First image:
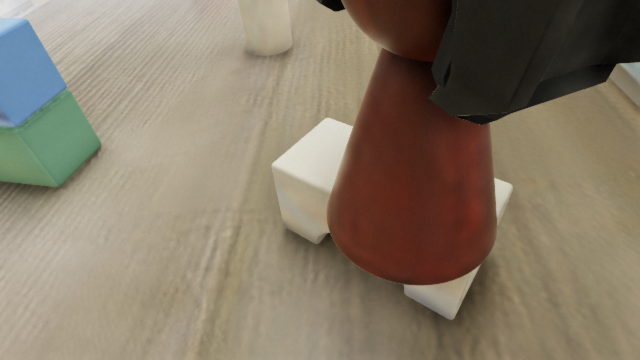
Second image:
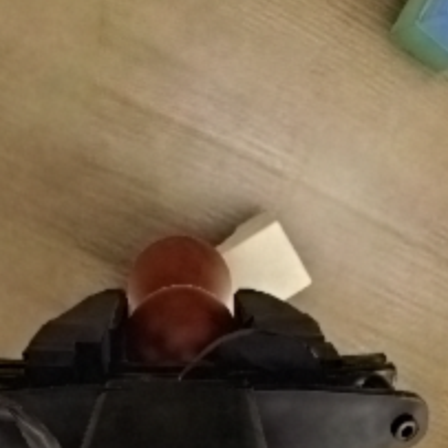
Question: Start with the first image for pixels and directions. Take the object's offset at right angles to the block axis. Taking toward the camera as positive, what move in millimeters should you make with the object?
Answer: -17.6 mm

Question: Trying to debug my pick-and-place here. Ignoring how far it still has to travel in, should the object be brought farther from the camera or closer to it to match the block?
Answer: Farther

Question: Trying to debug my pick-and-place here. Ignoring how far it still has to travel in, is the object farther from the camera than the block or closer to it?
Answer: Closer

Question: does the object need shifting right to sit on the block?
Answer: no
